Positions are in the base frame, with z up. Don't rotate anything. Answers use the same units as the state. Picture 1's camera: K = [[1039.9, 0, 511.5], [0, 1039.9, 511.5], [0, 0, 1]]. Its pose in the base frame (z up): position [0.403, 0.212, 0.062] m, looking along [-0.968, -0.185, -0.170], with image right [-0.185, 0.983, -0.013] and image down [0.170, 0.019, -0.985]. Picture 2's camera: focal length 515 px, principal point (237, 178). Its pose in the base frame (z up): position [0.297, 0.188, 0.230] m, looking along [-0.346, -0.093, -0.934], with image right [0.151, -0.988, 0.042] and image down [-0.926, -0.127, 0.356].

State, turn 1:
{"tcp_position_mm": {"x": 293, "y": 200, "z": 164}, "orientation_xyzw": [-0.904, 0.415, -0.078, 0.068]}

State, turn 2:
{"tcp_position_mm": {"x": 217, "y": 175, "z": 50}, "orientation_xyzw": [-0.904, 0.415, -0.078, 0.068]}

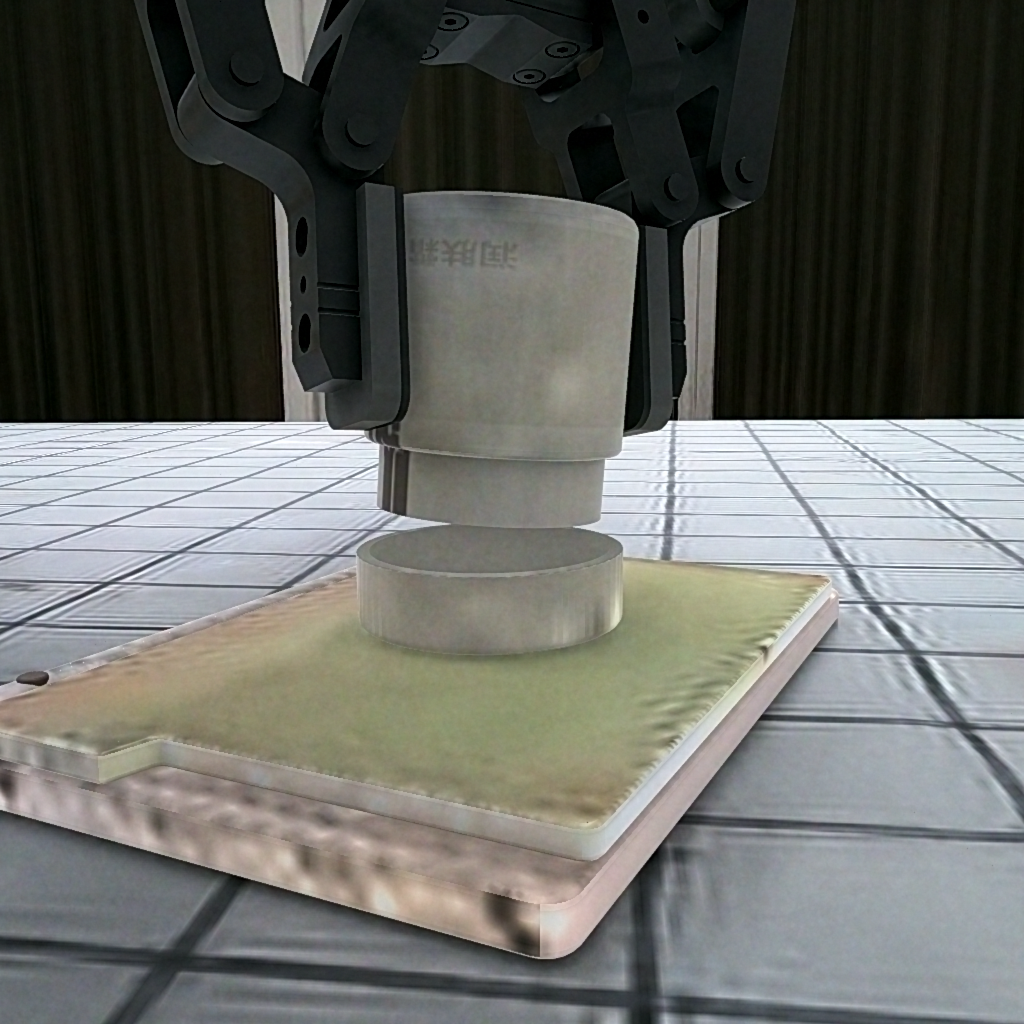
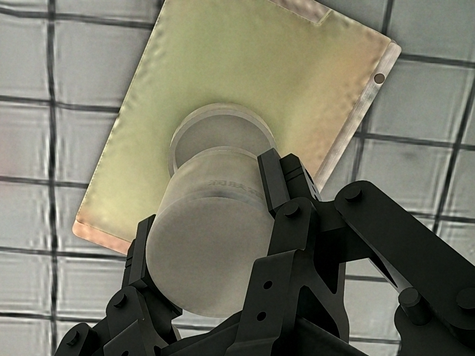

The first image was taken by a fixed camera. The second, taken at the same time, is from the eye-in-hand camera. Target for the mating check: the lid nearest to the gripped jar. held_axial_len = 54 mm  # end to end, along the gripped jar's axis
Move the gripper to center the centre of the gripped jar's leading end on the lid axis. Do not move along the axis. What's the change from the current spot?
{"x": 11, "y": 2, "z": 0}
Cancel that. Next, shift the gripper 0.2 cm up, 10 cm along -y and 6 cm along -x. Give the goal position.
{"x": 157, "y": 75, "z": 52}
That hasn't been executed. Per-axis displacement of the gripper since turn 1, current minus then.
{"x": -76, "y": -25, "z": -114}
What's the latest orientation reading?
[-0.904, 0.415, -0.078, 0.068]
